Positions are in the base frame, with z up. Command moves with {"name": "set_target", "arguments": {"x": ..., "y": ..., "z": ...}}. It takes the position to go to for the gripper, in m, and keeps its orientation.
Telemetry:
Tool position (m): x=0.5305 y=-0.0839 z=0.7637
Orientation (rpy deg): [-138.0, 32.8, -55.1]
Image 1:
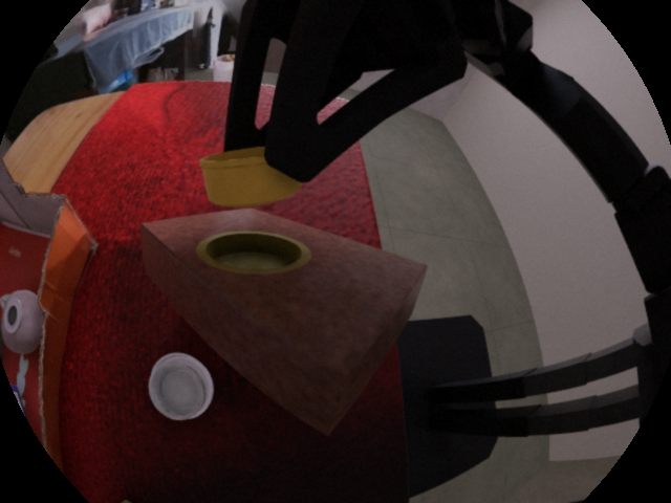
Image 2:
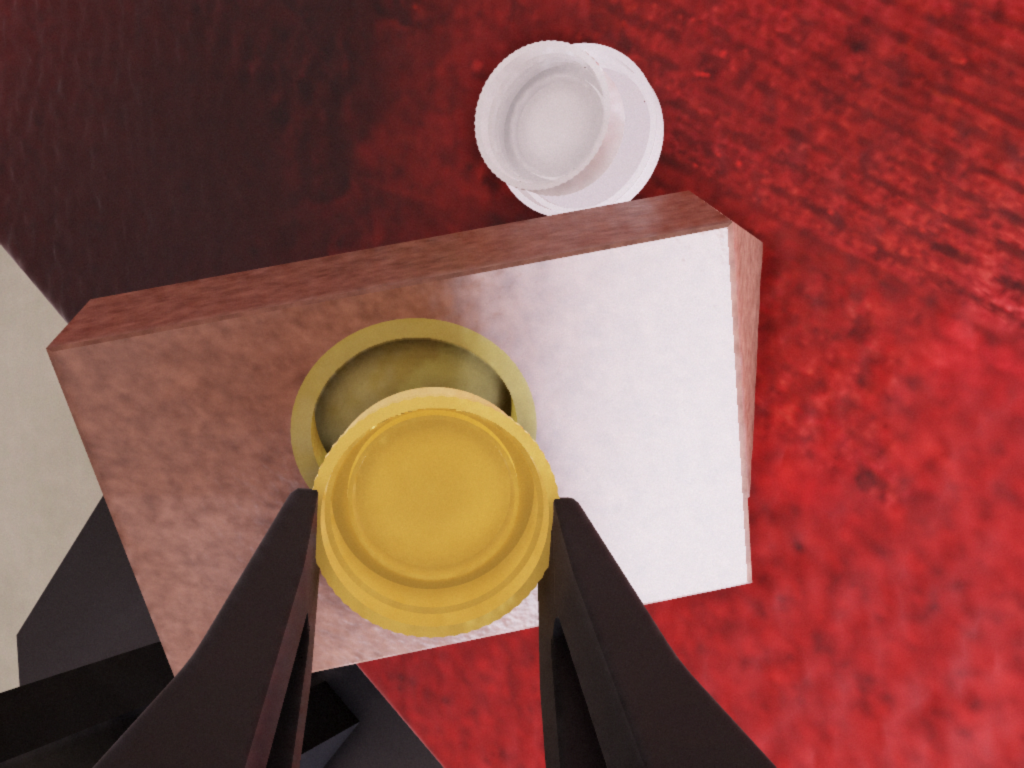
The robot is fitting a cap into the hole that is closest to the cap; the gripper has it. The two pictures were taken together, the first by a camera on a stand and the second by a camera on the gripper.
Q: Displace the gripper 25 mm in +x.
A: {"name": "set_target", "arguments": {"x": 0.5555, "y": -0.0839, "z": 0.7637}}
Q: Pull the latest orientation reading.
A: [-138.0, 32.8, -55.1]
